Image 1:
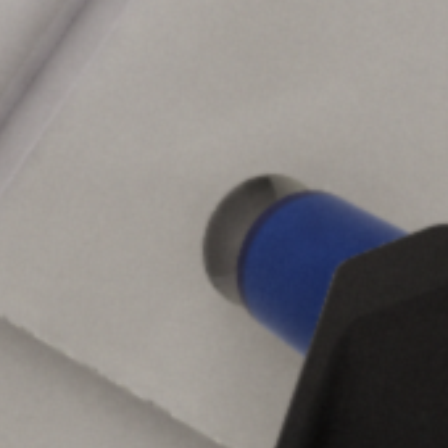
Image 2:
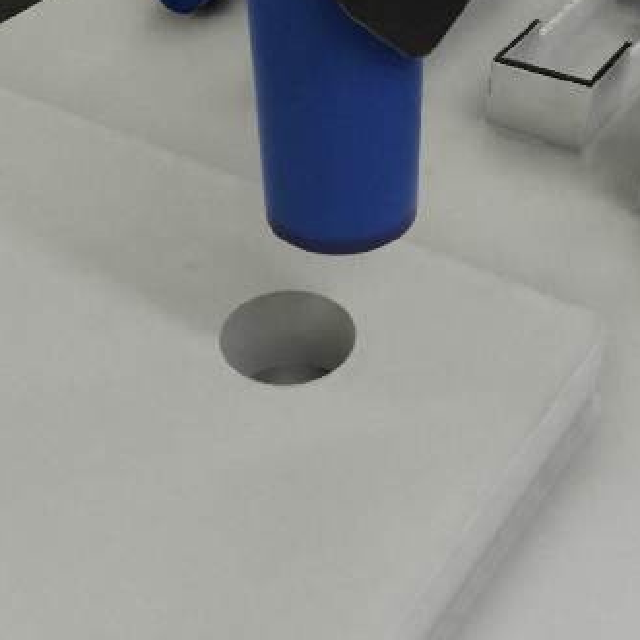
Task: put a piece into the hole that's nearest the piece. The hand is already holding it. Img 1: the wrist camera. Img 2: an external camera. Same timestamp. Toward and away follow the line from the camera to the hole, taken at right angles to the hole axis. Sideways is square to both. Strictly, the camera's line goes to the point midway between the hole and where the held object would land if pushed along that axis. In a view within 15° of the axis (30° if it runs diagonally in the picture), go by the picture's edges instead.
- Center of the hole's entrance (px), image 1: (266, 242)
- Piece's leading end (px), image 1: (302, 261)
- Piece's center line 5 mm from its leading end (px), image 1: (324, 275)
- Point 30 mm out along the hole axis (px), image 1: (395, 315)
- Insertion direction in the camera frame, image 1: [-0.47, -0.20, 0.86]
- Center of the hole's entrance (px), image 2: (287, 334)
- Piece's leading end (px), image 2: (340, 211)
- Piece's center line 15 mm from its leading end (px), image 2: (338, 82)
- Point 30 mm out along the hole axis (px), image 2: (270, 126)
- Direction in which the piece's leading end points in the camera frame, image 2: [0.07, 0.73, 0.68]
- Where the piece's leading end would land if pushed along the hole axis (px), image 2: (344, 357)
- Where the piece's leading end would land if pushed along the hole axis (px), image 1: (216, 213)
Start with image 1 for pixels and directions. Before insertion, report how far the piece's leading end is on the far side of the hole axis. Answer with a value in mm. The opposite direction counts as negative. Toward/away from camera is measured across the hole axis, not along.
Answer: -8.2
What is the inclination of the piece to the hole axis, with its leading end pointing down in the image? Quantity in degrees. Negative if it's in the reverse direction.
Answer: -1
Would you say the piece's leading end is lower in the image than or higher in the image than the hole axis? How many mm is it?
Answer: 0.0 mm
